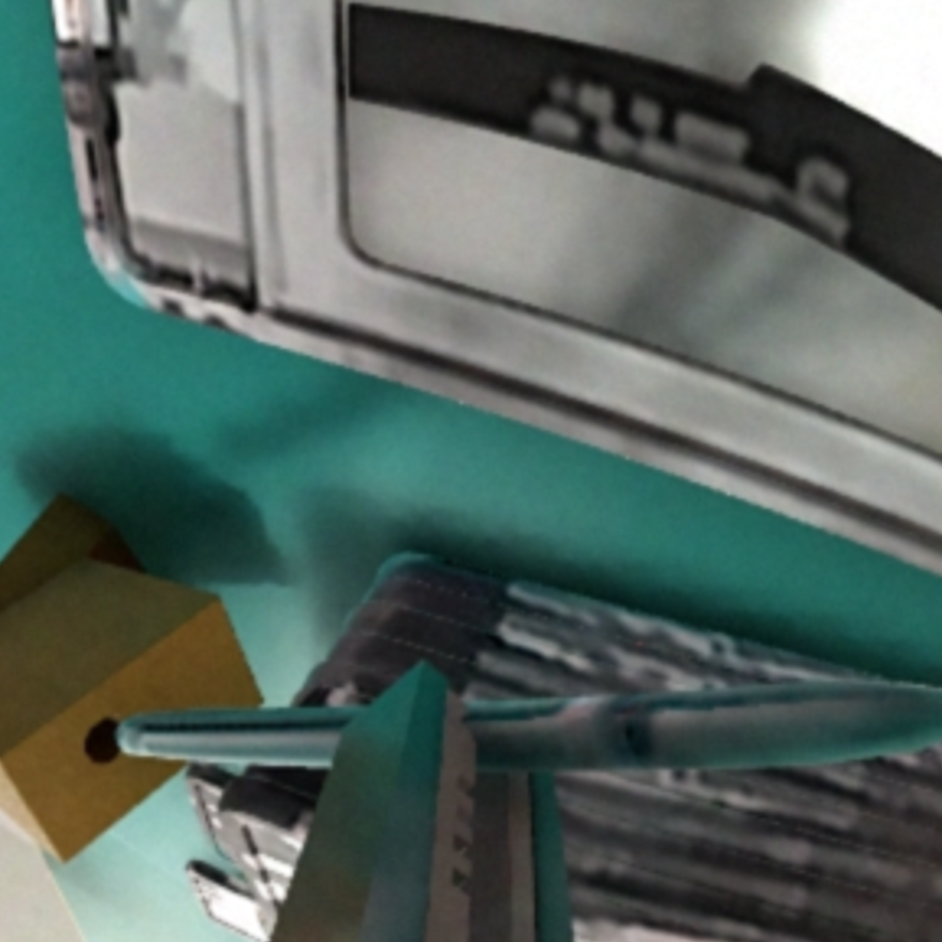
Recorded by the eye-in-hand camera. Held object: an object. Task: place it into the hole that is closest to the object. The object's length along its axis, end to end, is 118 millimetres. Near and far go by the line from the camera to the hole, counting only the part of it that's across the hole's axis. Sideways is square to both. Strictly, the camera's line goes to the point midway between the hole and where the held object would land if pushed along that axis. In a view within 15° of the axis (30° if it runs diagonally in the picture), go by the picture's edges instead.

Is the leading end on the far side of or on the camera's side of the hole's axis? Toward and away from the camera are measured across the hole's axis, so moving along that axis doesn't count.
Camera's side

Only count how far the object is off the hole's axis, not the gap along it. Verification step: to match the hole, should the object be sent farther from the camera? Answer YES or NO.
YES

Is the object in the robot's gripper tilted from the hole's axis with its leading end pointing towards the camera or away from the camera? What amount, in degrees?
Away, 9°

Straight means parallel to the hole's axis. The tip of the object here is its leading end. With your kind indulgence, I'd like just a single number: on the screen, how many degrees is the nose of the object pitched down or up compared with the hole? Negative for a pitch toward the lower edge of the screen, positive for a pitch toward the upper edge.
-13°

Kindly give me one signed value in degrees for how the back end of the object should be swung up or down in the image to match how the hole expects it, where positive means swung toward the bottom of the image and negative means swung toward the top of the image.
+13°
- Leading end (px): (129, 731)
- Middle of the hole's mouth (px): (106, 738)
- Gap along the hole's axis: 1.02 cm
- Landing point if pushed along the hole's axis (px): (98, 714)
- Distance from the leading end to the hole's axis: 0.48 cm
